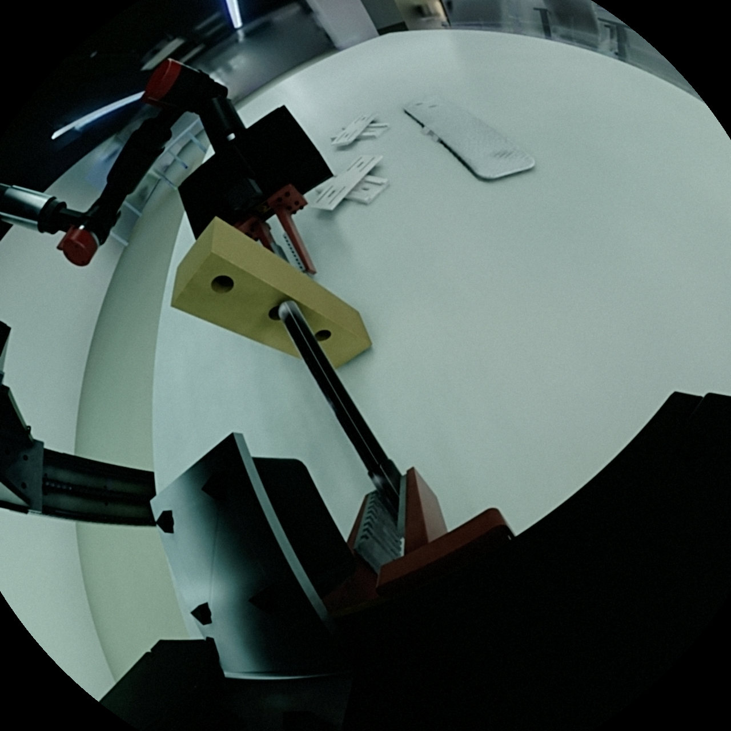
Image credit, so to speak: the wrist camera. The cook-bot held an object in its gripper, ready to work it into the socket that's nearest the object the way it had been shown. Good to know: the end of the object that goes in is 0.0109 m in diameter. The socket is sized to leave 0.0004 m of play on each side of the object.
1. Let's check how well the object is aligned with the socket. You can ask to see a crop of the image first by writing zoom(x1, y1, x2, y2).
zoom(240, 250, 340, 350)
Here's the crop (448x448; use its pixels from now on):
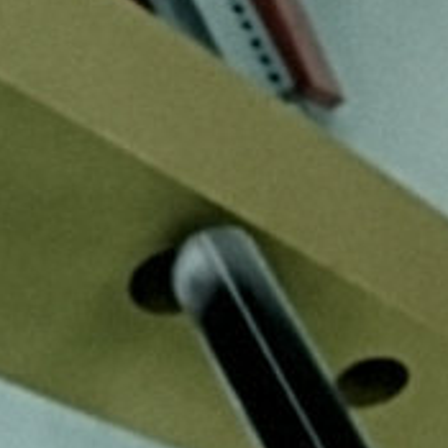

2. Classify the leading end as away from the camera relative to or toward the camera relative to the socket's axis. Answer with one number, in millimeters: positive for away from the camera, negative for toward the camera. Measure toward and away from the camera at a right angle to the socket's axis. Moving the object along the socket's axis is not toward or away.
-8.0

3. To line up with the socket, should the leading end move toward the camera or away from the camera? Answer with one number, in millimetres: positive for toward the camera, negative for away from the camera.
-8.0

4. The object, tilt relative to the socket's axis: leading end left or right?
left

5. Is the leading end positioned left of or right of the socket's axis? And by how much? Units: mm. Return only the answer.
right, 4.7 mm

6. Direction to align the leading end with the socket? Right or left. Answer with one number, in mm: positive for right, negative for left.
-4.7

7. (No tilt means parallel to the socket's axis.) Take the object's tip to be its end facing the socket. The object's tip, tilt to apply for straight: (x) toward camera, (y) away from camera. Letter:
y

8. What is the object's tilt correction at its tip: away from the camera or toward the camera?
The tip needs 4° away from the camera.

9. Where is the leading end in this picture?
[205, 252]

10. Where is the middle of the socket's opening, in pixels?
[173, 283]

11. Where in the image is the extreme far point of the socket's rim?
[180, 313]

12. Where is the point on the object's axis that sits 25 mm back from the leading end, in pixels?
[290, 404]

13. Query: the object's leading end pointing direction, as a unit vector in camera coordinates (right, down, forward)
[-0.51, -0.78, 0.35]

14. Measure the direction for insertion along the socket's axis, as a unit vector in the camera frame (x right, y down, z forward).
[-0.31, -0.82, 0.48]

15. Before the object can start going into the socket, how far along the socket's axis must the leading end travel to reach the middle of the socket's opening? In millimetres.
3.6 mm

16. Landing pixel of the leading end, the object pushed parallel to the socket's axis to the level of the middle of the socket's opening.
[201, 232]

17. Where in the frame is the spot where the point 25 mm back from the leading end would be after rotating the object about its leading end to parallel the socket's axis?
[240, 411]

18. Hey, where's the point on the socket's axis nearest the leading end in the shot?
[177, 303]
